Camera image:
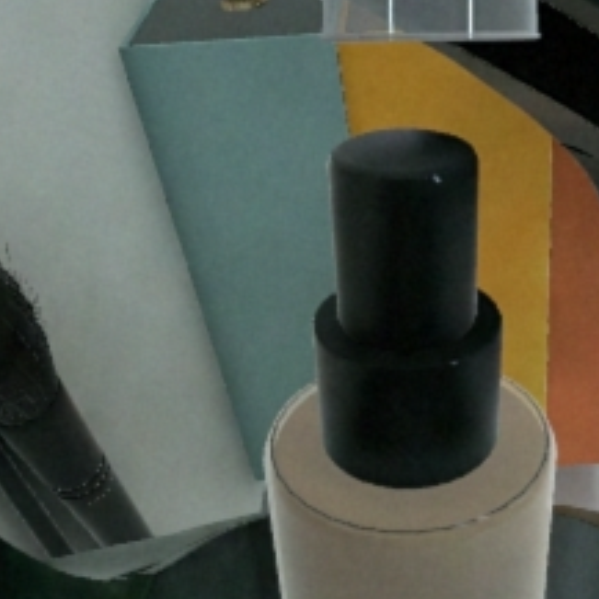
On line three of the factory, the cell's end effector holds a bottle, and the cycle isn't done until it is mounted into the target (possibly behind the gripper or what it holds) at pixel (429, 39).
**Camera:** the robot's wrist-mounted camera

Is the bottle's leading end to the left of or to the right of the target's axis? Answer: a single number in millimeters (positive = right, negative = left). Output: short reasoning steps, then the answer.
Leading end at (403, 148), target at (429, 39)
Gap along the axis ≈ 11.0 mm
Pushed straight in, it lands at (400, 40)
Its miss has a component of 29.7 px left
Scale that way ≈ 9.74 px/mm
Offset = 29.7 / 9.74 = 3.0 mm
Answer: -3.0

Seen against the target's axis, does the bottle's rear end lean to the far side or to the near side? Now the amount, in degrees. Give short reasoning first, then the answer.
Leading end at (403, 148)
50 mm back along its center line: (412, 502)
If it were straight, that would be at (413, 561)
The difference has a component of 49.2 px to the far side
At about 4.21 px/mm, that's 49.2 / 4.21 = 11.7 mm
Its rear end leans asin(11.7 / 50) = 14° that way, so its leading end points to the near side
Answer: Far side, 14°

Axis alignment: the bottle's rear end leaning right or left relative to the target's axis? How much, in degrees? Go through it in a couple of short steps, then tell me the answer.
Leading end at (403, 148)
50 mm back along its center line: (412, 502)
If it were straight, that would be at (413, 561)
The difference has a component of 1.6 px left
At about 7.8 px/mm, that's 1.6 / 7.8 = 0.2 mm
Its rear end leans asin(0.2 / 50) = 0° that way
Answer: 0°

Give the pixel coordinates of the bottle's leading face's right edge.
(479, 147)

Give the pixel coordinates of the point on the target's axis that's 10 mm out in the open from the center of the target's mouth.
(431, 137)

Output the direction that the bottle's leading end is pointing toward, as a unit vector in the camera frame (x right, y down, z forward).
[0.00, -0.87, -0.49]

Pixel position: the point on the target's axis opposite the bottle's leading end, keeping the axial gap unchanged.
(431, 146)
